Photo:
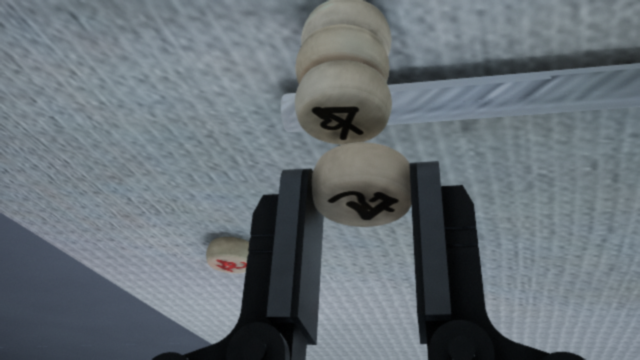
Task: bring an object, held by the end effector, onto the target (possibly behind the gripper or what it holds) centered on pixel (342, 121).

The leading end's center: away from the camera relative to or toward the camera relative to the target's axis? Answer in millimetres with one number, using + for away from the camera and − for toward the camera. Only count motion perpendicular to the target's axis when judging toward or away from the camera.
2

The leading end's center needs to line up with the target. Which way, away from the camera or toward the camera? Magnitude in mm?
Toward, 2 mm
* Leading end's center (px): (363, 167)
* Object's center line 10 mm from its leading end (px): (362, 202)
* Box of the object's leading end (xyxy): [315, 139, 411, 191]
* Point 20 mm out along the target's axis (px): (338, 188)
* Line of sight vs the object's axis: 57°
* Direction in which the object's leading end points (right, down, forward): [0.05, -0.85, 0.53]
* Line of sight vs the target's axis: 54°
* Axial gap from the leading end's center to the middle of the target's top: 13 mm
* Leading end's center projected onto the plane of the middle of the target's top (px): (364, 126)
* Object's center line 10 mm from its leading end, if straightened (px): (361, 202)
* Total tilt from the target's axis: 1°
